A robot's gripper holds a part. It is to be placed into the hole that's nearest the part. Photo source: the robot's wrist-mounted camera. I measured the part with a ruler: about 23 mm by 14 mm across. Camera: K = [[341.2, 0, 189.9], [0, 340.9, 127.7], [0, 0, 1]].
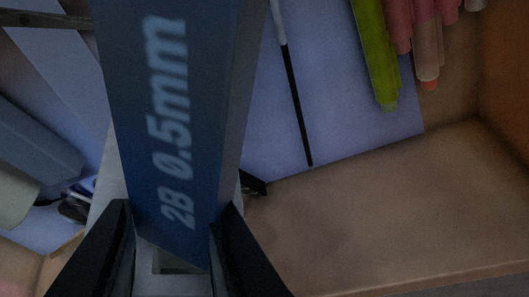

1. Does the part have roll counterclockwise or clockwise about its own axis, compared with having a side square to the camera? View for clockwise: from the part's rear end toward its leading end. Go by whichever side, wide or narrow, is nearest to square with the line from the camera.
clockwise

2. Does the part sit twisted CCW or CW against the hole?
It sits twisted 28° CW.

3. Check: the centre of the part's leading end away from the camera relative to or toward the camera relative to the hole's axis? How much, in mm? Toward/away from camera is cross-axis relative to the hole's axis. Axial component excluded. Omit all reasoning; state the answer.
toward, 1.2 mm

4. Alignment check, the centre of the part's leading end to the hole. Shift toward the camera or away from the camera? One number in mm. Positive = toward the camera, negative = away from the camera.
-1.2

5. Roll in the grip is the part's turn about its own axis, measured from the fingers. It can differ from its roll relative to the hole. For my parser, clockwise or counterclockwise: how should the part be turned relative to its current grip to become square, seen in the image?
counterclockwise

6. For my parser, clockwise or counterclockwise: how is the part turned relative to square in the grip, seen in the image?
clockwise

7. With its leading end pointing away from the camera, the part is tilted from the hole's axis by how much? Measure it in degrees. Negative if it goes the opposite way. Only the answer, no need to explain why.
0

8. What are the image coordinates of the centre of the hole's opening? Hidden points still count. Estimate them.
x=189, y=251

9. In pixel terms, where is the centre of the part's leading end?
x=182, y=233

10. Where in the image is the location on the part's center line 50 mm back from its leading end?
x=180, y=101

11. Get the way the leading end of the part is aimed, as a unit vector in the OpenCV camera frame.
[-0.01, 0.71, 0.71]

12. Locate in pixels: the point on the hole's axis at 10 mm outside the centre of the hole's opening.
x=190, y=236

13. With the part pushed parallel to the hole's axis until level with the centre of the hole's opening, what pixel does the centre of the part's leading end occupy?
x=182, y=255

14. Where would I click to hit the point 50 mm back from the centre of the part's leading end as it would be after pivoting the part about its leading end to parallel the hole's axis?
x=178, y=102
